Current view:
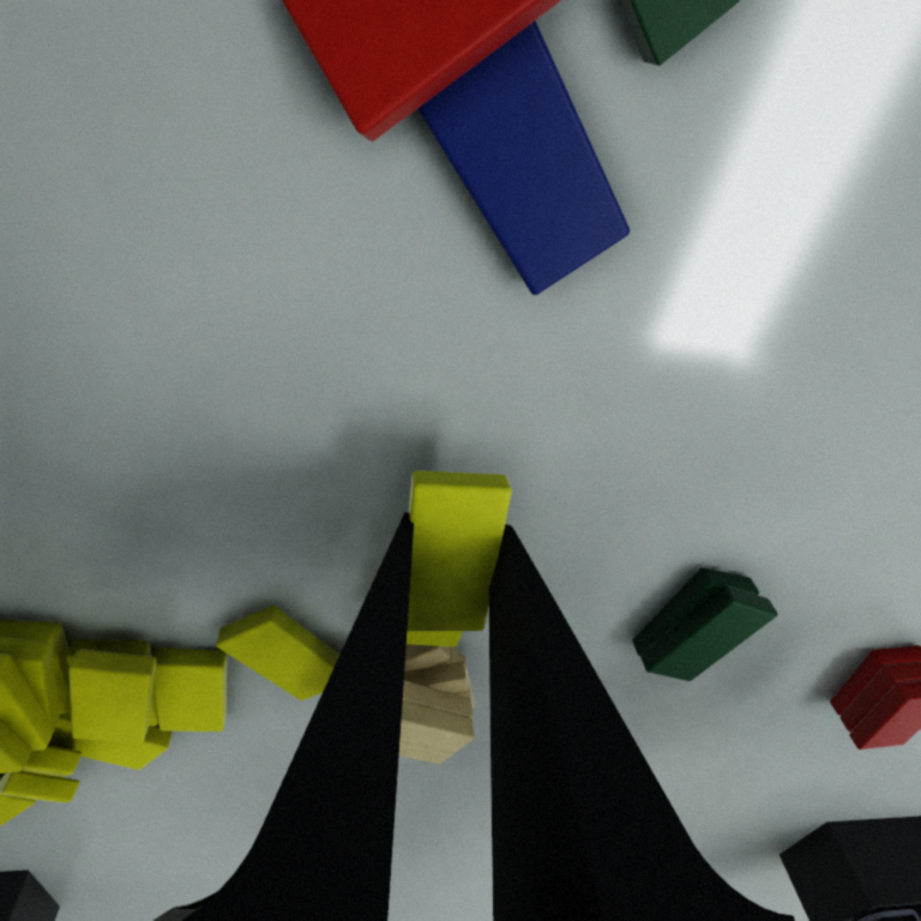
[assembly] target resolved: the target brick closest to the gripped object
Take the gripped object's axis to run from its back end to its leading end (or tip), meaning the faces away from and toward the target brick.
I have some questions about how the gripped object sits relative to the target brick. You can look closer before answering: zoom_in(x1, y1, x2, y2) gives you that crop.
zoom_in(220, 330, 710, 820)
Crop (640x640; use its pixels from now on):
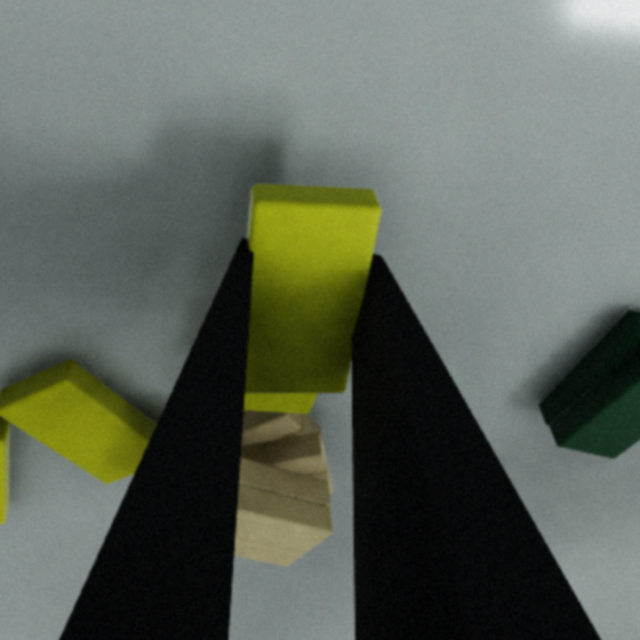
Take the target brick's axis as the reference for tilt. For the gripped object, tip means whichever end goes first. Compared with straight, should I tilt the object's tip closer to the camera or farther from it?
Closer to the camera.
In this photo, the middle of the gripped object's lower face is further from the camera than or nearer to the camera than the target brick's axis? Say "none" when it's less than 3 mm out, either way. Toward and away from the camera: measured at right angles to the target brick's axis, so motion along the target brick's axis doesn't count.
nearer
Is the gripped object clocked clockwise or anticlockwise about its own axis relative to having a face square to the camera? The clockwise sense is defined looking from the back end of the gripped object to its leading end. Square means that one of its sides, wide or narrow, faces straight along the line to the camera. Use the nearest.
clockwise
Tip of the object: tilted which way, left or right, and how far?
2° to the left
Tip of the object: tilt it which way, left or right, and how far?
2° to the right
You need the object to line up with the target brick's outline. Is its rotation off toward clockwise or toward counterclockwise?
It's off toward counterclockwise.
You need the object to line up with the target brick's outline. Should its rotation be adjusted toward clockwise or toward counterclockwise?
It should be adjusted toward clockwise.
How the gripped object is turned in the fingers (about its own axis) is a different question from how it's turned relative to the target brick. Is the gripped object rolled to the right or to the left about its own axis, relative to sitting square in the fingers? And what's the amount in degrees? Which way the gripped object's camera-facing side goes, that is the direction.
left, 6 degrees
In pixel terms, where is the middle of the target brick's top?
(287, 356)
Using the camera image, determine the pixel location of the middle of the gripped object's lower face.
(299, 283)
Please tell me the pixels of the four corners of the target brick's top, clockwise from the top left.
(258, 284), (364, 295), (310, 416), (218, 410)
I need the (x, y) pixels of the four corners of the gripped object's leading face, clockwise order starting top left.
(251, 180), (375, 186), (340, 369), (232, 368)
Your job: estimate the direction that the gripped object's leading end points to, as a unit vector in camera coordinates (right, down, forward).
[-0.13, -0.49, 0.86]
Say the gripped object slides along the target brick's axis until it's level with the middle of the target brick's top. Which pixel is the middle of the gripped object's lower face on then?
(297, 260)
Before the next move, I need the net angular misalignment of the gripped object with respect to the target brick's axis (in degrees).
10 degrees
